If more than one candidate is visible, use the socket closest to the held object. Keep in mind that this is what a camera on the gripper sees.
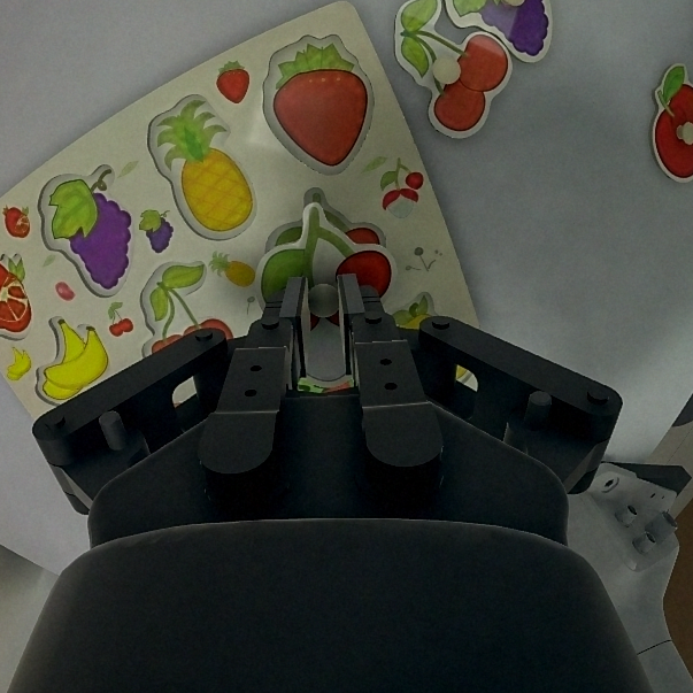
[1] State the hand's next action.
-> Swing the held object's tail end 5.9° away from the camera, pivoting on its leading end. Shift the held object 1 mm towards the camera. Then guide it straight in.
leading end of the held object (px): [320, 299]
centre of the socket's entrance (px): [321, 271]
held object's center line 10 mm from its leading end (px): [320, 307]
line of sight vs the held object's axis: 16.9°
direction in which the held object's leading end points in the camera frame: [0.00, -0.19, 0.98]
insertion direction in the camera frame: [-0.01, -0.29, 0.96]
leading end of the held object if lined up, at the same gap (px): [321, 298]
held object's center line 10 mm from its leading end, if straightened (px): [320, 310]
